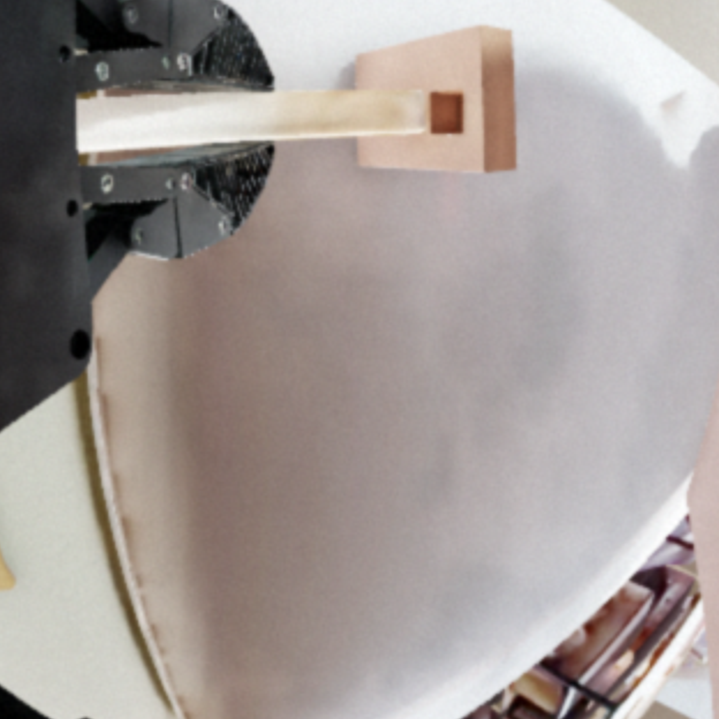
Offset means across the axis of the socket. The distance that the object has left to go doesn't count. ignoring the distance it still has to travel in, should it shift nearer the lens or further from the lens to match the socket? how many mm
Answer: nearer the lens, 14.8 mm
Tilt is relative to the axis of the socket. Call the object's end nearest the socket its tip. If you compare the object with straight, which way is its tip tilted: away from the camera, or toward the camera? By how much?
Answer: Toward the camera, 11.5 degrees
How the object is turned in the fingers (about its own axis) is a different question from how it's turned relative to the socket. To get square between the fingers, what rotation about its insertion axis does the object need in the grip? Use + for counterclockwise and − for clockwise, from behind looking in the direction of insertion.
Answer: -6.6°
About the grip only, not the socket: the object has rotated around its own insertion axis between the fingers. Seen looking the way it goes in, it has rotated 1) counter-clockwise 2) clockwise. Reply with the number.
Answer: 1
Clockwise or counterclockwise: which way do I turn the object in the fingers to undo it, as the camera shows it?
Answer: clockwise
